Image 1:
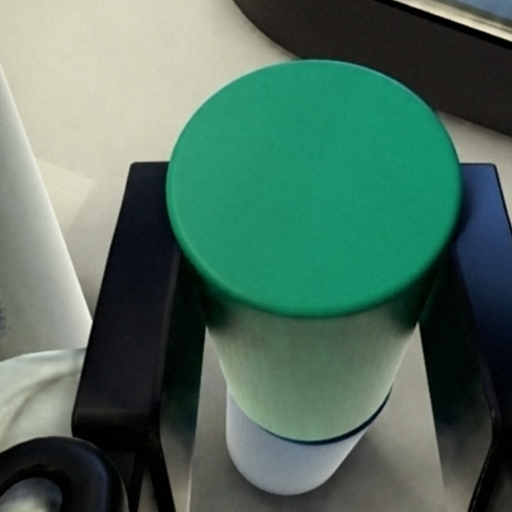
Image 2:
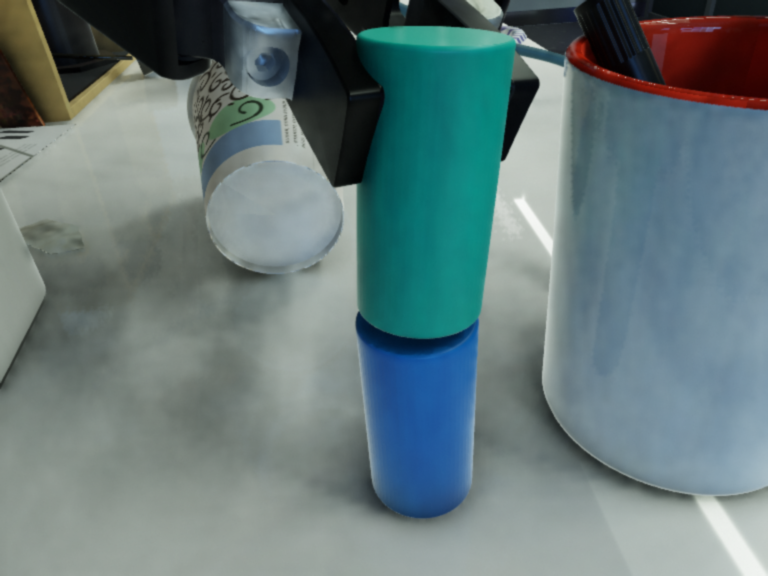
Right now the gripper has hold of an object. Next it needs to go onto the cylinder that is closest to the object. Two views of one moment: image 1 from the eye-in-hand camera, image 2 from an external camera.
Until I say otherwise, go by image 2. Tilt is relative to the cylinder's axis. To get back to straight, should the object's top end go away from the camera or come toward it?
Toward
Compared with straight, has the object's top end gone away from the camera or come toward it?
Away
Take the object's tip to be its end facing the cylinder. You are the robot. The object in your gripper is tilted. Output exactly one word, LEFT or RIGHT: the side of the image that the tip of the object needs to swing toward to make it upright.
RIGHT
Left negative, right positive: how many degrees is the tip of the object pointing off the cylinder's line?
-4°
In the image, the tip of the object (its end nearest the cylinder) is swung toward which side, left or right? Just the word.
left
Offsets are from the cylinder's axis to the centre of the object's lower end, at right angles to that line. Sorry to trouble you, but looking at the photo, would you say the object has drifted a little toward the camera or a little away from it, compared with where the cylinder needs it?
away
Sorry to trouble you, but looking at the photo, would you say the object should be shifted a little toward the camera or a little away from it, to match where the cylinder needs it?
toward
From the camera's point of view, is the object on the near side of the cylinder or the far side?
The far side.
